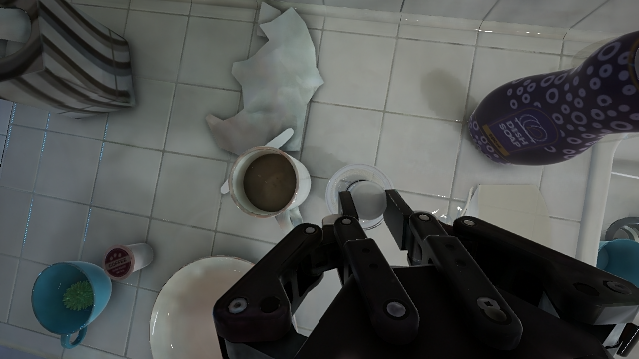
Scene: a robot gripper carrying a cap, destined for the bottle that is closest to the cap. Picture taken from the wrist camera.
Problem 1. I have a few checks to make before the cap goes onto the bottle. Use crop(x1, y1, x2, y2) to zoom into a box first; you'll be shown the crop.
crop(320, 160, 420, 260)
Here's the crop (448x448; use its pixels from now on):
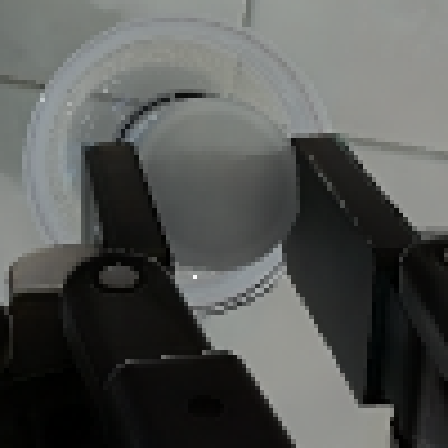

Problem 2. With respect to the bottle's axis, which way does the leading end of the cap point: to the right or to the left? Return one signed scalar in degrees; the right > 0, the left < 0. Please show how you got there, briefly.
Leading end at (197, 187)
10 mm back along its center line: (211, 183)
If it were straight, that would be at (201, 190)
The difference has a component of 9.9 px to the right
At about 7.12 px/mm, that's 9.9 / 7.12 = 1.4 mm
Its back end leans asin(1.4 / 10) = 8° that way, so its leading end points to the left
Answer: -8

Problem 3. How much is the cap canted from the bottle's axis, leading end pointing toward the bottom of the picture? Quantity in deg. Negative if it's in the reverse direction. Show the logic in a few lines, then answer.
Leading end at (197, 187)
10 mm back along its center line: (211, 183)
If it were straight, that would be at (201, 190)
The difference has a component of 6.5 px toward the top of the picture
At about 6.97 px/mm, that's 6.5 / 6.97 = 0.9 mm
Its back end leans asin(0.9 / 10) = 5° that way, so its leading end points toward the bottom of the picture
Answer: +5
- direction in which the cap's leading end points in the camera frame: [-0.03, 0.13, 0.99]

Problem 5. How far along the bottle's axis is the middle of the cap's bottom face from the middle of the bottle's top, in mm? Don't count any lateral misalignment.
Unclear when looking along the axis: roughly 0 to 19 mm. A look from the side would settle it.
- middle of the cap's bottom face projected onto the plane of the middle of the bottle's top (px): (193, 183)
